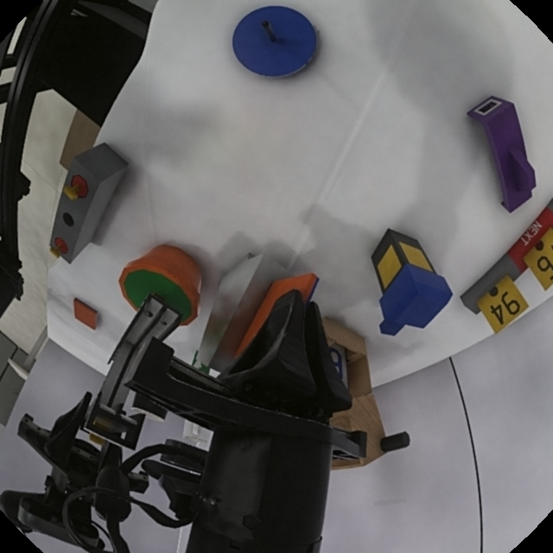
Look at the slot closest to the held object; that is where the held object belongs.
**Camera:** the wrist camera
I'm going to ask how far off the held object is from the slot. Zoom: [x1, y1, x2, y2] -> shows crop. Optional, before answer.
[190, 240, 350, 400]
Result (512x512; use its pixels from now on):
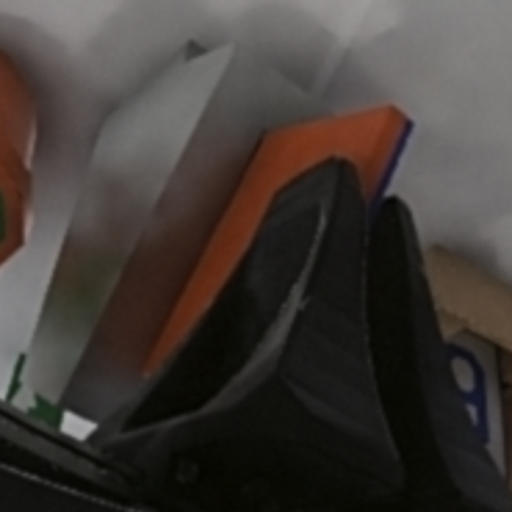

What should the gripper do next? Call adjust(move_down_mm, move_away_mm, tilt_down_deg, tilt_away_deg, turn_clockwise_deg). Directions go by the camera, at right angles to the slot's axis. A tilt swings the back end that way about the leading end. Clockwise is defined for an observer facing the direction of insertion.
adjust(2.9, -0.3, 1, 0, -2)
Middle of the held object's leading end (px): (218, 254)
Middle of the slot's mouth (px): (216, 266)
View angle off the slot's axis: 29 deg
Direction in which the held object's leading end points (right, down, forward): [-0.55, 0.14, 0.83]
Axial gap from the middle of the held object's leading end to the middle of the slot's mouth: 0.3 mm
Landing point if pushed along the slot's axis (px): (217, 254)
